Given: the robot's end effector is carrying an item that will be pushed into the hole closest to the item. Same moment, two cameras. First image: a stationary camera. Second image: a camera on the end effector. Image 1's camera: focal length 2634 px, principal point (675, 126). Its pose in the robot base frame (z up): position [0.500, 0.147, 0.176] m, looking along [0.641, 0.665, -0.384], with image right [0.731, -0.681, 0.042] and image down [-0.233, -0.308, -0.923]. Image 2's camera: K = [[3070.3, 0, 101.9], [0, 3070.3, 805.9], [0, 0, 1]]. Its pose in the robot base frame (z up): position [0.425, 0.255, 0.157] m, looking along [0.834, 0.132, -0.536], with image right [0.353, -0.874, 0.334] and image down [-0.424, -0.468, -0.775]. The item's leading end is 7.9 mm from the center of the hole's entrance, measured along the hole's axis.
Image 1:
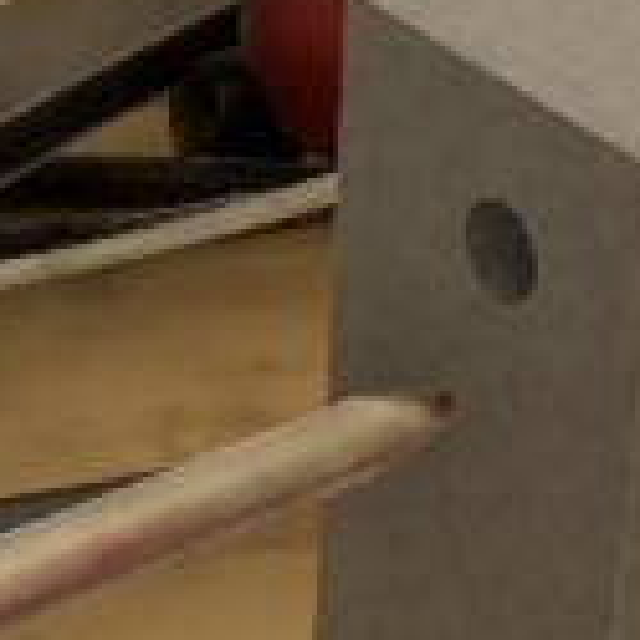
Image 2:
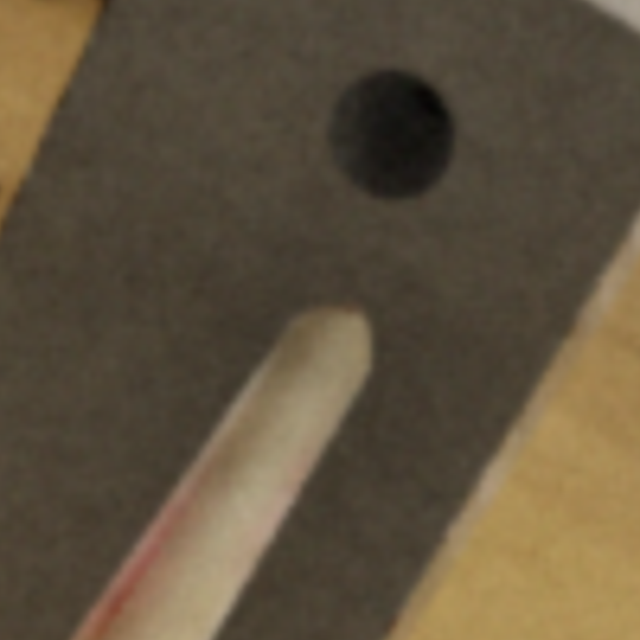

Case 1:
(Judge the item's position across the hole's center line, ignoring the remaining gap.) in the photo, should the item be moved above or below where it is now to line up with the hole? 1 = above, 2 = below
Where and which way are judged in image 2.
1
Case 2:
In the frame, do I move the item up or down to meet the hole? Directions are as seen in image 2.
up
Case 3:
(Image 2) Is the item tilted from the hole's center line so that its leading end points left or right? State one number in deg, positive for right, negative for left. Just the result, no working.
-6
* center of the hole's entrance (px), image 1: (500, 251)
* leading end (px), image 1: (445, 403)
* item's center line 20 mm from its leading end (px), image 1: (234, 490)
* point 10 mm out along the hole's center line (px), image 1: (394, 287)
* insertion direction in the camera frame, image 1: [0.73, -0.23, 0.64]
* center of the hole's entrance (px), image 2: (390, 136)
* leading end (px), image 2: (350, 314)
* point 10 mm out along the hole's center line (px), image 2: (346, 175)
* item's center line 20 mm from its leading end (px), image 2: (286, 416)
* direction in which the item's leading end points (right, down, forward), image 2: [0.26, -0.44, 0.86]
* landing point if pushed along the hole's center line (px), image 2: (384, 280)
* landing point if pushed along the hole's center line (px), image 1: (527, 372)
